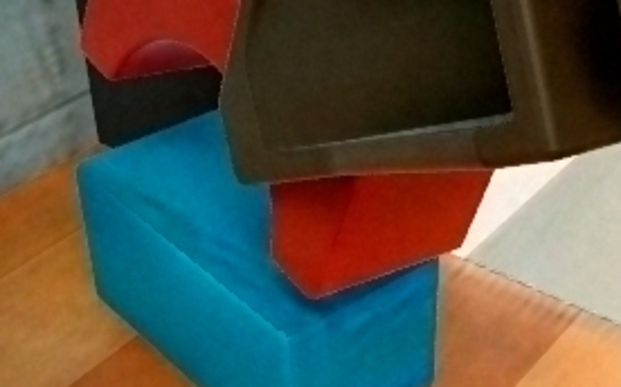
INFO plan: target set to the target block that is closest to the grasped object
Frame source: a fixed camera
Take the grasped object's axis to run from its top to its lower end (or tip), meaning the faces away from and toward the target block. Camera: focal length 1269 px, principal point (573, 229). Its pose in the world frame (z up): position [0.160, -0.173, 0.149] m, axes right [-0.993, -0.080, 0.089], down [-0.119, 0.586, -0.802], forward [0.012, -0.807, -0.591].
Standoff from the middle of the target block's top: 9.7 mm
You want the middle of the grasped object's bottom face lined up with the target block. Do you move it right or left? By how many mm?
Left, 3.1 mm
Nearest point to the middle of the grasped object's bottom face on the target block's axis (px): (248, 152)
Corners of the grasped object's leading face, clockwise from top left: (75, 48), (236, 26), (462, 250), (309, 304)
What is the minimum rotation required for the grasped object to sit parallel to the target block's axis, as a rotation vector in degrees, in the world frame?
[-1, 17, 0]
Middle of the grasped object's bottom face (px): (269, 149)
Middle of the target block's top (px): (252, 204)
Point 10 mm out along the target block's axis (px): (248, 150)
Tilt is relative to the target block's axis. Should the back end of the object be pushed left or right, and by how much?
Left, 17°
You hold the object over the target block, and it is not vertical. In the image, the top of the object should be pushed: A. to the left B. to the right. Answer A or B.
A
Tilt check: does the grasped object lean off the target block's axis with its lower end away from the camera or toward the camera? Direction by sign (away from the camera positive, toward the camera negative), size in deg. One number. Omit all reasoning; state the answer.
5
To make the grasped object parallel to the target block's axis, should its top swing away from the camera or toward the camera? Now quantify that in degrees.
Away, 5°
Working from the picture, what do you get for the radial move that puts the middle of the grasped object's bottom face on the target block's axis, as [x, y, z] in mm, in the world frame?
[2.8, 1.5, 0.0]
